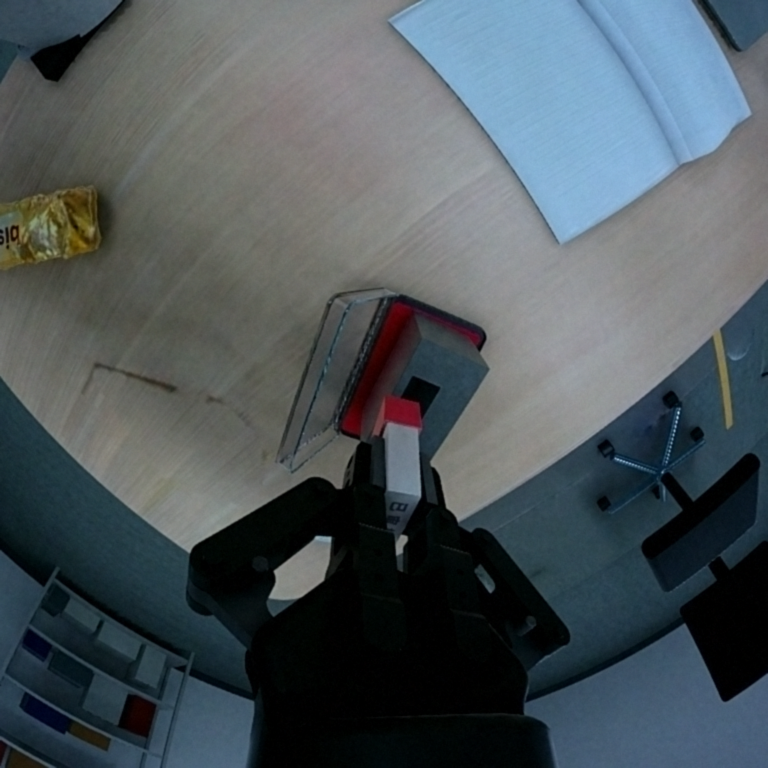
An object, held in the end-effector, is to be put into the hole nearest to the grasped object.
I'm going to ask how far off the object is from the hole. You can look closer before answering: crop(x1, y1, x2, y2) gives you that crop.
crop(220, 280, 490, 550)
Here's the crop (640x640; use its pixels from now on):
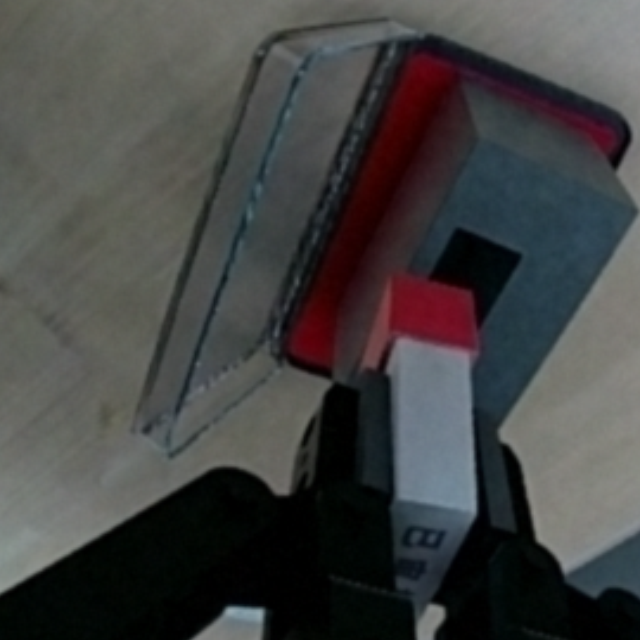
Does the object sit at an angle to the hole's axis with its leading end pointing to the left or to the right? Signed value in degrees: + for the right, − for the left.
2.5
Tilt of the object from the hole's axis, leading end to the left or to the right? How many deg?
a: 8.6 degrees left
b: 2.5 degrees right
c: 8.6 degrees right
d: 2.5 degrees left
b
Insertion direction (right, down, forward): [-0.02, -0.45, 0.89]
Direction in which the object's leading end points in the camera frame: [0.02, -0.50, 0.86]
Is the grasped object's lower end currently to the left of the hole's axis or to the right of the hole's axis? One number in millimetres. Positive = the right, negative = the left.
-13.0
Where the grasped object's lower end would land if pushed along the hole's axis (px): [404, 275]
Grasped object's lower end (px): [408, 347]
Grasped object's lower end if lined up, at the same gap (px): [468, 373]
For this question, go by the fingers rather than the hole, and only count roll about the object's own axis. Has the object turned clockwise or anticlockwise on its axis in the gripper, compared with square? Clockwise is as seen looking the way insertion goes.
Anticlockwise
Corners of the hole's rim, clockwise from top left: [456, 226], [523, 254], [456, 366], [392, 341]
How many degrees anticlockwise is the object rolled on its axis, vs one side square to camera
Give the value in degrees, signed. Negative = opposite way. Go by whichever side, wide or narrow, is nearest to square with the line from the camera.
-16.3
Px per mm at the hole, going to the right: 3.8
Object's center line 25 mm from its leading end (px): [408, 419]
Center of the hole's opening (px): [456, 299]
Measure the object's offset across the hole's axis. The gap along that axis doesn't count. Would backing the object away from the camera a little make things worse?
No
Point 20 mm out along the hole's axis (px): [463, 340]
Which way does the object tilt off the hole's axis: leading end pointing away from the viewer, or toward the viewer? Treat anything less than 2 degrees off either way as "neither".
Toward
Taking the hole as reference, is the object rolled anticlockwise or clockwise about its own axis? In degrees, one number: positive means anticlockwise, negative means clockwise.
9.5
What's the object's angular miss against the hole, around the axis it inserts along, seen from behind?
9.5 degrees counterclockwise
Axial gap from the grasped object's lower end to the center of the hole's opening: 33.9 mm
